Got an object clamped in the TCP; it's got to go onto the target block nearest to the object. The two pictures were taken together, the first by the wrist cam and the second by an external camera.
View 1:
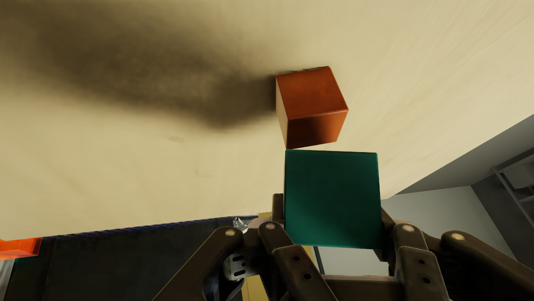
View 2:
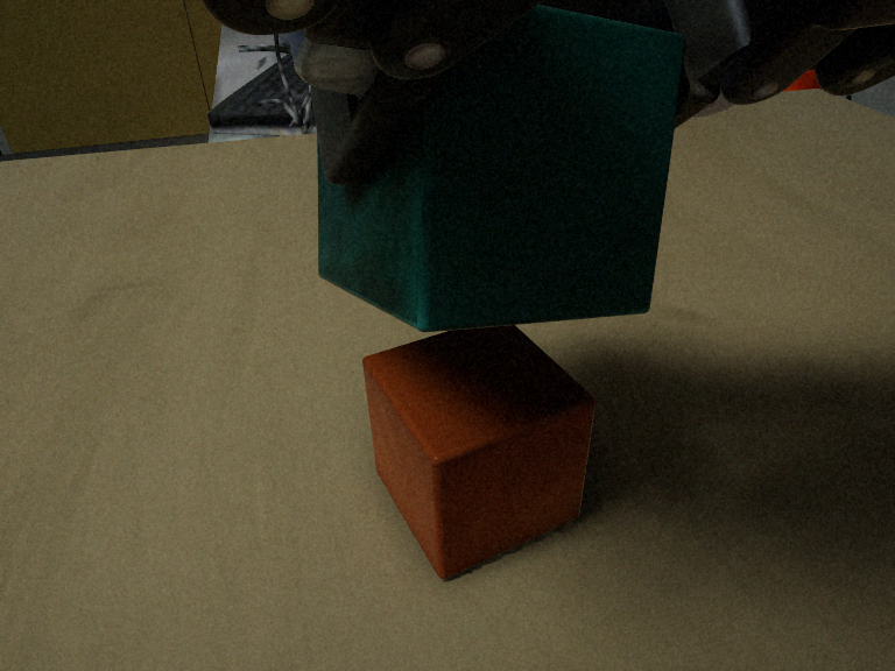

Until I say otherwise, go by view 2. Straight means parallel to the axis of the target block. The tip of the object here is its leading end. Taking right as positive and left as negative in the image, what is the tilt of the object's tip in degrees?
-3.9°

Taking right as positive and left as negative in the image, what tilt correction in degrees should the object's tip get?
3.9°

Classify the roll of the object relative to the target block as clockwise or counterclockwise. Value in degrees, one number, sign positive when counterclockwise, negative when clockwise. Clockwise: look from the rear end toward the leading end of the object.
2.1

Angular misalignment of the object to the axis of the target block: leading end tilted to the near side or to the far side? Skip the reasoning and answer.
near side

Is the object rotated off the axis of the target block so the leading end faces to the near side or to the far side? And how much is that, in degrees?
20.2° to the near side

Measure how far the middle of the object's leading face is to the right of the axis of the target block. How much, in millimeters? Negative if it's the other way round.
0

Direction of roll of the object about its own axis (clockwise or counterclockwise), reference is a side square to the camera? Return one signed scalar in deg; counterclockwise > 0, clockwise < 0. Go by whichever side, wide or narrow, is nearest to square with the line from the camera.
32.4
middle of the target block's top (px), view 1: [315, 132]
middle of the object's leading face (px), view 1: [323, 159]
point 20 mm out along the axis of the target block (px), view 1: [323, 157]
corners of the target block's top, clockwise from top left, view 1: [288, 119], [350, 109], [337, 142], [285, 151]
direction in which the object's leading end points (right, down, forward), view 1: [0.05, -0.97, 0.24]
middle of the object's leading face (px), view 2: [474, 295]
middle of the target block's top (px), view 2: [473, 375]
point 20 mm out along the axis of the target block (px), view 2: [473, 300]
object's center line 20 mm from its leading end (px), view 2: [481, 196]
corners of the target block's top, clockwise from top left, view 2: [359, 355], [504, 310], [599, 398], [432, 463]
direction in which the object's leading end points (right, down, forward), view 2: [-0.06, 0.96, 0.26]
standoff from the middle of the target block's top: 21 mm
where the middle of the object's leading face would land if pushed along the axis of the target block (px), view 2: [474, 375]
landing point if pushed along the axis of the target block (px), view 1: [314, 132]

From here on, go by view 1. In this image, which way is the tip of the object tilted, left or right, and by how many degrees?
Right, 17.2 degrees

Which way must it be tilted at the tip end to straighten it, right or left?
left
